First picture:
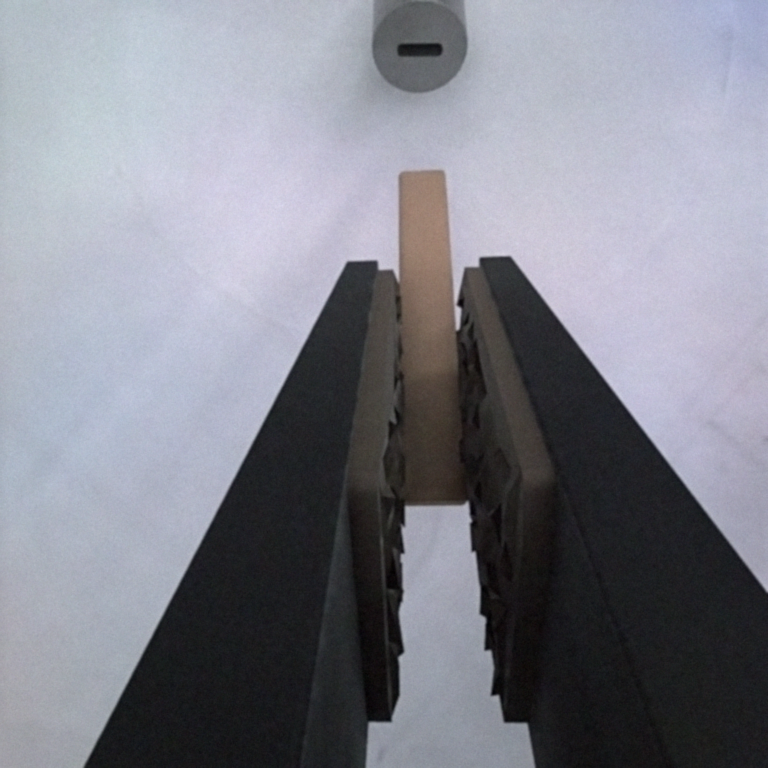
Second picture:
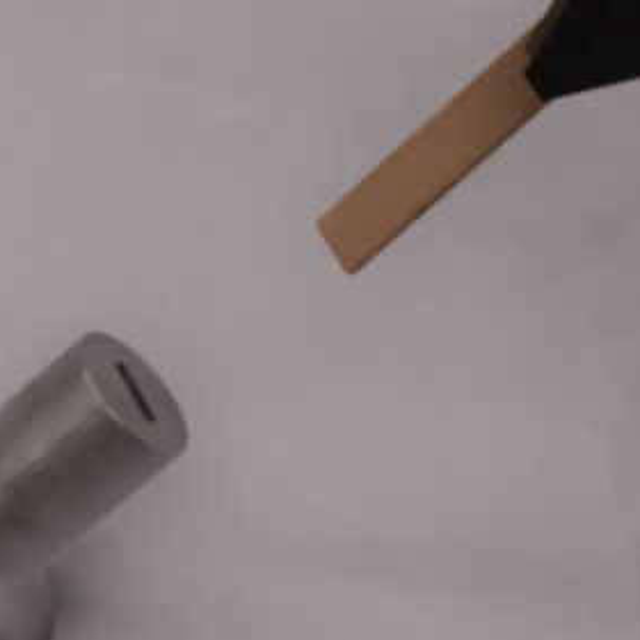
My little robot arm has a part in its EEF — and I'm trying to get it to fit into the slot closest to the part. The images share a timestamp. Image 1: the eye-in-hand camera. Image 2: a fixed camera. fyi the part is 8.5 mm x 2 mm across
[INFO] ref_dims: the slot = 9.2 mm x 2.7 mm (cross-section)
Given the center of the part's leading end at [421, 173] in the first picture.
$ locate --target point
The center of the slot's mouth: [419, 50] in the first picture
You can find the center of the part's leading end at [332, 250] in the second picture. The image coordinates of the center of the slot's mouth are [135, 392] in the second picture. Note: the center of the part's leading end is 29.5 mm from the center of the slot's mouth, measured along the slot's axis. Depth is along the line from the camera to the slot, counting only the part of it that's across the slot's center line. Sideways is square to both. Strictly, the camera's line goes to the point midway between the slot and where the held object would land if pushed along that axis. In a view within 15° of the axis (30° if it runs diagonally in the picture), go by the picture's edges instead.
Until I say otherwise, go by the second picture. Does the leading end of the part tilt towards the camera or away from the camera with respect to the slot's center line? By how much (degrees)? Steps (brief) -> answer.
Leading end at [332, 250]
20 mm back along its center line: [453, 142]
If it were straight, that would be at [458, 145]
The difference has a component of 2.1 px towards the camera
At about 2.19 px/mm, that's 2.1 / 2.19 = 1.0 mm
Its rear end leans asin(1.0 / 20) = 3° that way, so its leading end points away from the camera
=> 3° away
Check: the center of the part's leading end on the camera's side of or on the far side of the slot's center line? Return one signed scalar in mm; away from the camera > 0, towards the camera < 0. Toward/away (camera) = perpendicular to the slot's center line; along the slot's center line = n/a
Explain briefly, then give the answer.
The second picture: leading end at [332, 250], slot at [135, 392]
The first picture: leading end at [421, 173], slot at [419, 50]
Let g be the gap along the axis, d the offset away from the second picture's camera, and s the offset downward in the second picture
s ≈ 2.2 mm
In the second picture it looks 29.0 mm out along the axis: 0.93 g + 0.38 d = 29.0
In the first picture it looks 19.5 mm out along the axis: 0.52 g + 0.78 d + 0.35 s = 19.5
Solving: g = 29.4 mm, d = 4.4 mm
=> 4.4
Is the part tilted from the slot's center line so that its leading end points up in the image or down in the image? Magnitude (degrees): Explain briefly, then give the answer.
Leading end at [332, 250]
20 mm back along its center line: [453, 142]
If it were straight, that would be at [458, 145]
The difference has a component of 4.8 px up in the image
At about 8.53 px/mm, that's 4.8 / 8.53 = 0.6 mm
Its rear end leans asin(0.6 / 20) = 2° that way, so its leading end points down in the image
=> 2° down
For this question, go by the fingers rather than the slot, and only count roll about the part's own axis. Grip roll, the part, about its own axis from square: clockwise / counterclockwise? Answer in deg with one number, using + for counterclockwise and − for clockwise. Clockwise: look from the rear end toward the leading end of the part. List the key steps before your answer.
Across its leading end, its midline runs from [315, 223] to [349, 278]
Square in the fingers, that would run from [315, 223] to [349, 278]
So it's rolled about 0°
=> 0
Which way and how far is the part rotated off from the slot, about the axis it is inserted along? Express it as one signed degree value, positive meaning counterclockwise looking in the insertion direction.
+2°
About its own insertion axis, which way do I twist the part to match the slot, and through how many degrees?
Clockwise, through 2 degrees.
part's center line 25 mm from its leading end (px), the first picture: [425, 275]
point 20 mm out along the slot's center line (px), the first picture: [421, 115]
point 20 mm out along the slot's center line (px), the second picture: [253, 292]
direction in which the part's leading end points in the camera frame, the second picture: [-0.65, 0.58, 0.48]
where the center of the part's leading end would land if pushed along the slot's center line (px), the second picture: [157, 397]
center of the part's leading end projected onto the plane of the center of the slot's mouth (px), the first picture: [419, 73]
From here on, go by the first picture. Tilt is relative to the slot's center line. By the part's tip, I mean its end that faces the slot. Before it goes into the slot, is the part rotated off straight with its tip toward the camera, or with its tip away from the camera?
It's rotated with its tip away from the camera.
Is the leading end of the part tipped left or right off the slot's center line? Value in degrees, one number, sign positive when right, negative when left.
0
